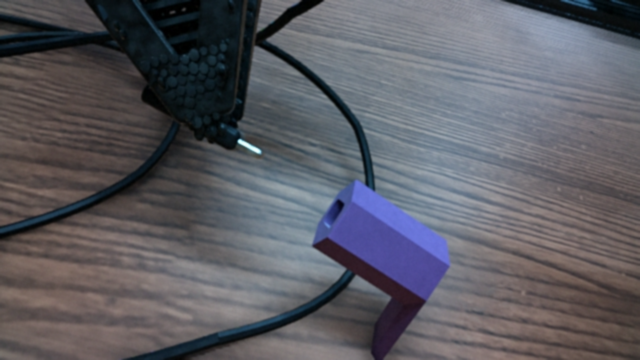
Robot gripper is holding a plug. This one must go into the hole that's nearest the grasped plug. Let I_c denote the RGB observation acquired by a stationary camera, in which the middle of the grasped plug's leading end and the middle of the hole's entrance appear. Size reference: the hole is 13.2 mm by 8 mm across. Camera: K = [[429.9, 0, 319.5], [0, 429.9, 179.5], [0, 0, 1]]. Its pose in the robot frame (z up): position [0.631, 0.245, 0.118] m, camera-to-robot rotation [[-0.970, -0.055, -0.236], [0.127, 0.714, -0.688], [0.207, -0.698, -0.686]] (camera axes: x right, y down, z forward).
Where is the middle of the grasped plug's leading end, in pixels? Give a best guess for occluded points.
(262, 156)
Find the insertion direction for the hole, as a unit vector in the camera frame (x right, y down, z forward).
[0.82, 0.55, 0.16]
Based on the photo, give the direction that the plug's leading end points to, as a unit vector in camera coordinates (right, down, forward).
[0.87, 0.49, 0.04]
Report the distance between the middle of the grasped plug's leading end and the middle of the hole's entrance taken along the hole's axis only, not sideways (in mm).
25.3
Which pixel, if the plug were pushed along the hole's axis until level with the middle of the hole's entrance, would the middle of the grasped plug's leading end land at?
(337, 206)
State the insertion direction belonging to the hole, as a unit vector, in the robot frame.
[-0.86, 0.39, -0.32]
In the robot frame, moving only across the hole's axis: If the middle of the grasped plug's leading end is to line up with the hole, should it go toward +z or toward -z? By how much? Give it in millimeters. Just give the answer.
1.4 mm -z
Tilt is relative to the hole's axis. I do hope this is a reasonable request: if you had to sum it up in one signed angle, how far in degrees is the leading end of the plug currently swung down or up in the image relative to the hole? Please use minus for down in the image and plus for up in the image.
+4°
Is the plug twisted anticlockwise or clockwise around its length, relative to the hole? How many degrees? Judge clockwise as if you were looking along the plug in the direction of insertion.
0°
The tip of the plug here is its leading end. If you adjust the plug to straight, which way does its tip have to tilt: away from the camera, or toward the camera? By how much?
Away from the camera, 7 degrees
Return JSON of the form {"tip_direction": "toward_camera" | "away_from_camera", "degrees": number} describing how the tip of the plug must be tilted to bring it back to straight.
{"tip_direction": "away_from_camera", "degrees": 7}
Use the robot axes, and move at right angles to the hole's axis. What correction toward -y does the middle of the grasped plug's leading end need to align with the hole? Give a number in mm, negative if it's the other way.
-1.3
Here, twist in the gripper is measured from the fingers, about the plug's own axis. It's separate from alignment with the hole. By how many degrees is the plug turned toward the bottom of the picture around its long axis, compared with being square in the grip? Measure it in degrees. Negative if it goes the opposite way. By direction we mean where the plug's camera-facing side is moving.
1
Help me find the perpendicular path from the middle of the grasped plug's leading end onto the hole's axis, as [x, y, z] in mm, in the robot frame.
[1.1, 1.3, -1.4]
